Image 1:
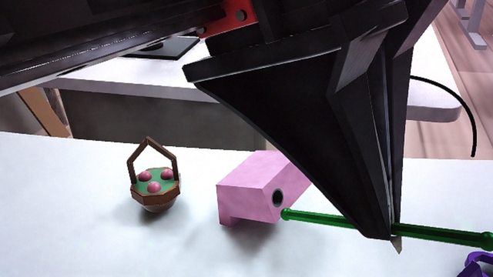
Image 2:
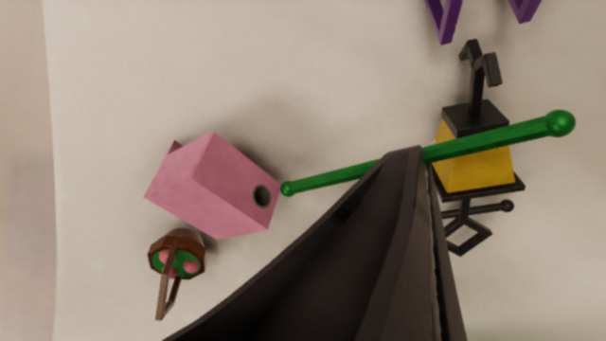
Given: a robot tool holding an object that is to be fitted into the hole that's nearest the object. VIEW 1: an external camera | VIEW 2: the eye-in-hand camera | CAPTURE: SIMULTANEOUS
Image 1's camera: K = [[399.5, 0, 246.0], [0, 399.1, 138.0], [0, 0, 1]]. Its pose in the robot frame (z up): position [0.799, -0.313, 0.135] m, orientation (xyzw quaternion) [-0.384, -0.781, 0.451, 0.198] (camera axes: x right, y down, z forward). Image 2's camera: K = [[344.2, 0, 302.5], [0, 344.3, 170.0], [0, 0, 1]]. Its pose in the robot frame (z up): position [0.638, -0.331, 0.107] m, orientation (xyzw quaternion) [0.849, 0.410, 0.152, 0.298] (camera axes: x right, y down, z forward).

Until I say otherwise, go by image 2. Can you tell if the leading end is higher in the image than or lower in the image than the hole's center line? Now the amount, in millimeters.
0 mm
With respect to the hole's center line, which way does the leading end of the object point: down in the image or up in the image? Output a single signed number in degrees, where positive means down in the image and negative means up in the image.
-2
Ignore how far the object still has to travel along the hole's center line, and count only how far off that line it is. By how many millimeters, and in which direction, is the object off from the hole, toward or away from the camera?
6 mm away from the camera
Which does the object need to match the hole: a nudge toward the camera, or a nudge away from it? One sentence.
It needs a nudge toward the camera.
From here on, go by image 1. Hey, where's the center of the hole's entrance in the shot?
(277, 197)
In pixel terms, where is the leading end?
(281, 213)
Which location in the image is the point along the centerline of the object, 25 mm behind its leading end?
(333, 220)
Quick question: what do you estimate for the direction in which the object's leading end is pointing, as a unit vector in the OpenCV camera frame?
[-0.70, 0.03, 0.72]
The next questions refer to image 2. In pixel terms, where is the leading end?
(282, 190)
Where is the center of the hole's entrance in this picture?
(262, 196)
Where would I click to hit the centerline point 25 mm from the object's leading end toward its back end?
(344, 175)
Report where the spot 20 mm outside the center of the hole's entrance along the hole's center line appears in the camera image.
(308, 183)
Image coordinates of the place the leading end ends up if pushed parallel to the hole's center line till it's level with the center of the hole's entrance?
(275, 192)
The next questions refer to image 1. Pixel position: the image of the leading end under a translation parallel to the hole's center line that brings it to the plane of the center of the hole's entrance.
(275, 212)
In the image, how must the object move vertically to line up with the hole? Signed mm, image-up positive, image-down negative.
+6 mm
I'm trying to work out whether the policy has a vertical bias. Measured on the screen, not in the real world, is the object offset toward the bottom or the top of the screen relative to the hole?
Bottom
